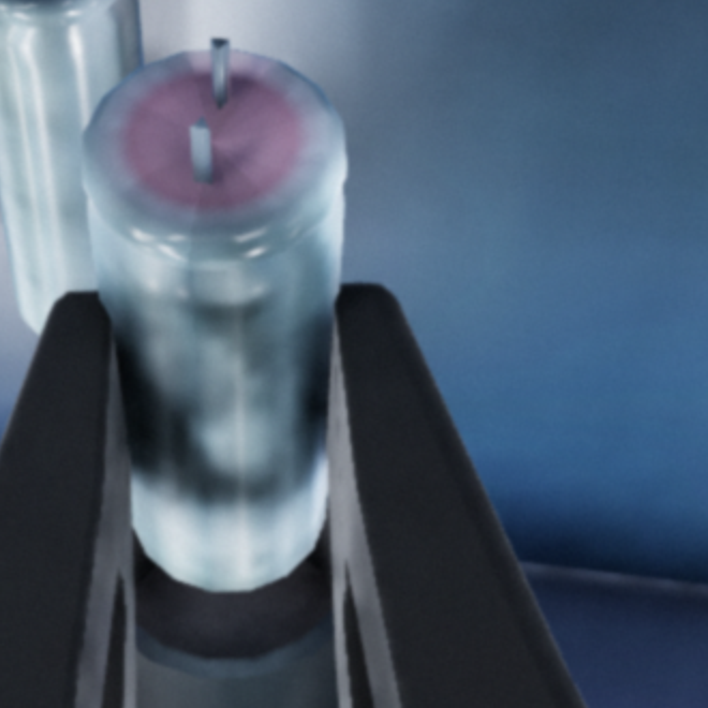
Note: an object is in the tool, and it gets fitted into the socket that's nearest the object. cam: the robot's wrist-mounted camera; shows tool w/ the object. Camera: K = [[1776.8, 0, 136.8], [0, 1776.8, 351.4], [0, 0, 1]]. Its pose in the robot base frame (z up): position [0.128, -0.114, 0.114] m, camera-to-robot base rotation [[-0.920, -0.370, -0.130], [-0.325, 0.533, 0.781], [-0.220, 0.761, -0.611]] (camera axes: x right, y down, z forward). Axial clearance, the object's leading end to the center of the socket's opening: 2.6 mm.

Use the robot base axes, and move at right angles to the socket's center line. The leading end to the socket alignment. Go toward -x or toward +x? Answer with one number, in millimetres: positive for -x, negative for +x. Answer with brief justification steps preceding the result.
Move to the right ≈ -0.3 mm, along [-0.88, -0.40, -0.25]
Move further from the camera ≈ -2.1 mm, along [0.23, 0.10, -0.97]
x: -0.3 × -0.88 + -2.1 × 0.23 = -0.2 mm
Final answer: 0.2
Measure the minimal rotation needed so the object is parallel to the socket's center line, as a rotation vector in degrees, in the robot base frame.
[6, 3, 3]
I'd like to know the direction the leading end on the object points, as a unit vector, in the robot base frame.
[-0.37, 0.92, -0.12]
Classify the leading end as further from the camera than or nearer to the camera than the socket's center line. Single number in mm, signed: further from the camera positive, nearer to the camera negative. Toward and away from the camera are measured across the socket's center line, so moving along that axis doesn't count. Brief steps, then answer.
Leading end at [228, 508], socket at [227, 555]
Gap along the axis ≈ 2.6 mm
Pushed straight in, it lands at [229, 529]
Its miss has a component of 25.6 px further from the camera
Scale that way ≈ 11.92 px/mm
Offset = 25.6 / 11.92 = 2.1 mm
Final answer: 2.1
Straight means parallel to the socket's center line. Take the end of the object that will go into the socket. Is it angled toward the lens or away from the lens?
Away from the lens
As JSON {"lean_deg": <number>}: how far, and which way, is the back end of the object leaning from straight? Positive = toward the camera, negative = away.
{"lean_deg": 7}
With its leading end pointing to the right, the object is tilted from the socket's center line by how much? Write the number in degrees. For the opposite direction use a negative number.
-1
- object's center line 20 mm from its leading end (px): [221, 355]
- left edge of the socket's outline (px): [108, 563]
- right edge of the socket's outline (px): [348, 546]
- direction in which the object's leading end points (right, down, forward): [0.06, 0.54, 0.84]
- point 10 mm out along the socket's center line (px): [221, 471]
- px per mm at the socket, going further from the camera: 12.1
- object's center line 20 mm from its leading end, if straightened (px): [214, 321]
